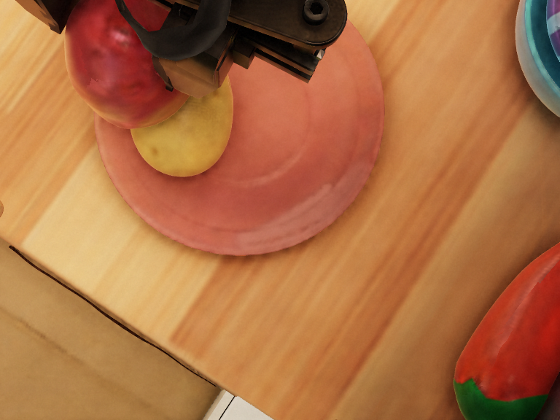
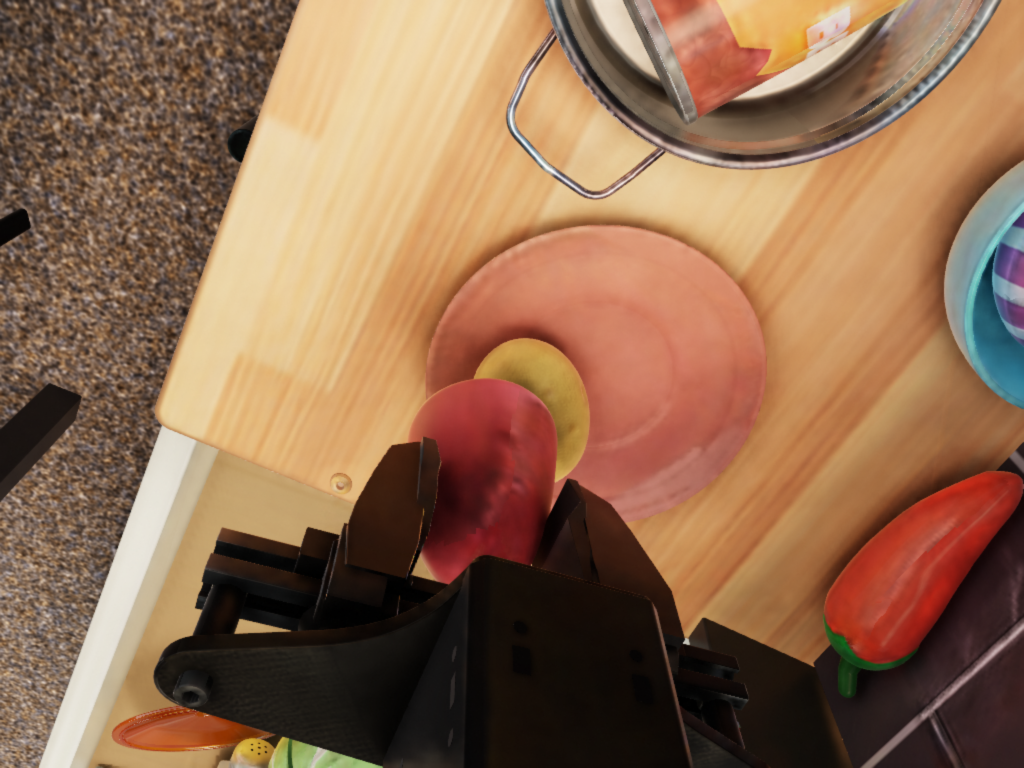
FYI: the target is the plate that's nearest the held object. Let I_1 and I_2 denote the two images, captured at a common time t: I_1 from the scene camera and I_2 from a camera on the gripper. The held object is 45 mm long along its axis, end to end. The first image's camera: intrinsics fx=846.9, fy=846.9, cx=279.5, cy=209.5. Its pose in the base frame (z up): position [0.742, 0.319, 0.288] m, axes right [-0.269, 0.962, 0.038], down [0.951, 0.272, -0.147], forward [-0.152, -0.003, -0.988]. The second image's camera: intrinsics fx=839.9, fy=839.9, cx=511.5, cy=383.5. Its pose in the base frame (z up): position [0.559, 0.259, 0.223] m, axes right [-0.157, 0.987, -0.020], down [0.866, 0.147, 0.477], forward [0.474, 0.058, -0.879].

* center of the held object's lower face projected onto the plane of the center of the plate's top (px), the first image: [153, 94]
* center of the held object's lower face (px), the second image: [485, 440]
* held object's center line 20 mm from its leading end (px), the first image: [130, 50]
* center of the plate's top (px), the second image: [594, 385]
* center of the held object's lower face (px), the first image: [140, 62]
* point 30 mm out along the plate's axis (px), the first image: [239, 85]
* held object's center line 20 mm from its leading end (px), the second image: [481, 496]
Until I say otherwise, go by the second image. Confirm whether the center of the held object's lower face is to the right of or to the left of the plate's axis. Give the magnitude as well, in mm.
29.8 mm left
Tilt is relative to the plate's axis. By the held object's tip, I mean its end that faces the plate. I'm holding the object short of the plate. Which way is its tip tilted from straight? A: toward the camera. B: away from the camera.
A
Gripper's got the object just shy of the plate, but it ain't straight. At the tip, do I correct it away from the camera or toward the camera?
Away
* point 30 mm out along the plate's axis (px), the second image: [601, 440]
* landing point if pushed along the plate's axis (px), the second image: [490, 377]
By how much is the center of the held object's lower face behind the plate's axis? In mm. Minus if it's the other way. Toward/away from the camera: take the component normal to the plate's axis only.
-3.5
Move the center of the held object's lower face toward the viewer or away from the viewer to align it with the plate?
away
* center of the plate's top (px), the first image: [240, 111]
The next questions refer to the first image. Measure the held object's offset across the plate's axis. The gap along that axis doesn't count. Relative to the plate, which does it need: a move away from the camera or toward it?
toward
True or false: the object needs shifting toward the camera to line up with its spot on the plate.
True
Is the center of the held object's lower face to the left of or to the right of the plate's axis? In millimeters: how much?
27.5 mm left
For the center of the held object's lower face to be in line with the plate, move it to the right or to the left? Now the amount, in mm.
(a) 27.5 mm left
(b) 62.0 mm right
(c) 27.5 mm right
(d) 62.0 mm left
c
